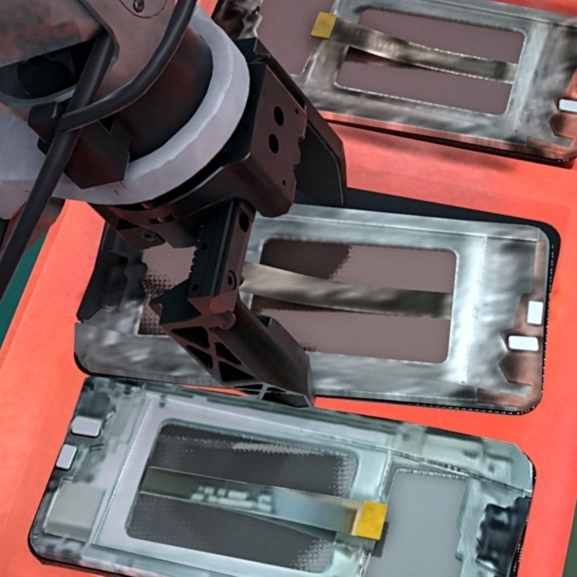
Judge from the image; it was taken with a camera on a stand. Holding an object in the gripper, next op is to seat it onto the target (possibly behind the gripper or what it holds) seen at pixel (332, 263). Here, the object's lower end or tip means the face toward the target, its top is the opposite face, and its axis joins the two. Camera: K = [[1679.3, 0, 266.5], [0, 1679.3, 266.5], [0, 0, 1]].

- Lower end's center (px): (314, 301)
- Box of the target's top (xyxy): [95, 151, 566, 390]
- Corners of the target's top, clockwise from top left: (156, 151), (566, 224), (530, 390), (95, 304)
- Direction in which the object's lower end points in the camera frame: [0.09, 0.53, 0.84]
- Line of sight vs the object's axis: 31 degrees
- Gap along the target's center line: 23 mm
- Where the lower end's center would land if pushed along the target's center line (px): (317, 340)
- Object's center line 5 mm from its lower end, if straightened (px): (314, 293)
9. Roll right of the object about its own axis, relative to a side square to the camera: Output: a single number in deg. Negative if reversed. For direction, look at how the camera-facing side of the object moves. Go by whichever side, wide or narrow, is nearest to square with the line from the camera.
-15
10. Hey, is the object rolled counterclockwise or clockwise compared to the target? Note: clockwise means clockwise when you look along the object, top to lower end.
Counterclockwise
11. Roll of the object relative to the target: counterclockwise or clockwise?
Counterclockwise
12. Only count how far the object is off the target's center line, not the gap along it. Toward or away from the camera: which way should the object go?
Away from the camera
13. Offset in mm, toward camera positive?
33 mm
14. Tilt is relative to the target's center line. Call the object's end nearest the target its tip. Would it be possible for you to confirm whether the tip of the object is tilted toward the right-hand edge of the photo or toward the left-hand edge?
It is tilted toward the right-hand edge.
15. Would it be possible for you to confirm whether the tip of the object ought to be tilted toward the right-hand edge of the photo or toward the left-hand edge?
It ought to be tilted toward the left-hand edge.
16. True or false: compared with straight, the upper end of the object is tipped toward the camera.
True
